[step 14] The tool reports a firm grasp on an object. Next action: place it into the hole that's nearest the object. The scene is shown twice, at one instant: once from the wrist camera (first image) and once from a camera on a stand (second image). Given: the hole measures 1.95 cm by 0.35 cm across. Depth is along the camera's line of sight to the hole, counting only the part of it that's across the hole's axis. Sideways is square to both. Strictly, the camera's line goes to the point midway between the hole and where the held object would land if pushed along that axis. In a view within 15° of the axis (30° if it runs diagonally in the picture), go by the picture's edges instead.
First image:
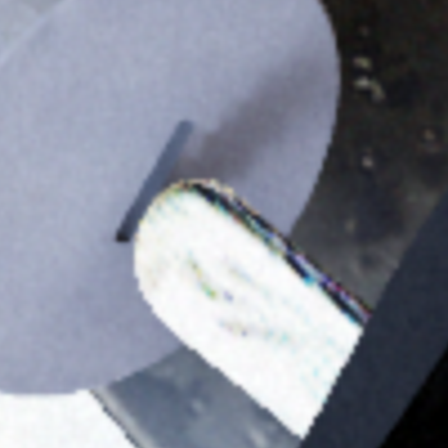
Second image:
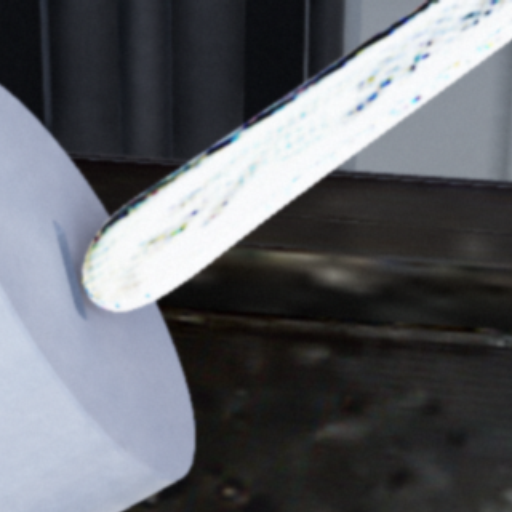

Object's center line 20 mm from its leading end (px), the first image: (236, 288)
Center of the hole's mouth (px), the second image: (70, 270)
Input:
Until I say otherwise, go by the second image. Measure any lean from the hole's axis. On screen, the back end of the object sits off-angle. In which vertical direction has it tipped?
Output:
Up
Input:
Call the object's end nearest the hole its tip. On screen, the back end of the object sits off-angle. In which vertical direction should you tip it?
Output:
Down
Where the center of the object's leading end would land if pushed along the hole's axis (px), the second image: (79, 294)
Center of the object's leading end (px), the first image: (149, 213)
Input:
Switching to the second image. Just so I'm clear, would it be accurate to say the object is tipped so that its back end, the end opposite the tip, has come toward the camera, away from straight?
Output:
Yes
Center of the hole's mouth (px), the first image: (154, 181)
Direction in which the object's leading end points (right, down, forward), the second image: [-0.77, 0.53, 0.36]
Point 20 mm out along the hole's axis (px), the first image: (248, 259)
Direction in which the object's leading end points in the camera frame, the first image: [-0.64, -0.35, 0.68]
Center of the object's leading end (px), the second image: (85, 290)
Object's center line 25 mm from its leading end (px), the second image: (221, 196)
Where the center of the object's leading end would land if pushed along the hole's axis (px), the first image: (144, 208)
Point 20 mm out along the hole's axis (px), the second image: (184, 204)
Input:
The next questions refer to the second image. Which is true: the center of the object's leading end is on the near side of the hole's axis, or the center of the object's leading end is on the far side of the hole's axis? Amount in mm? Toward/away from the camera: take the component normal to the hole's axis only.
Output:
Near side, 2.1 mm
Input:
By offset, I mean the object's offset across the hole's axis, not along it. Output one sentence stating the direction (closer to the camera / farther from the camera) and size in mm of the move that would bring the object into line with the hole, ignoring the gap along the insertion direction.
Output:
Move it 2.1 mm farther from the camera.
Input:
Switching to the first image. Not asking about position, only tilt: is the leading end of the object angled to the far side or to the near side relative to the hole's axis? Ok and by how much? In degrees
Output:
Far side, 5°
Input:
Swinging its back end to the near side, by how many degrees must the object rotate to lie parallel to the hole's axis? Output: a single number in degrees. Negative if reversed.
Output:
-5
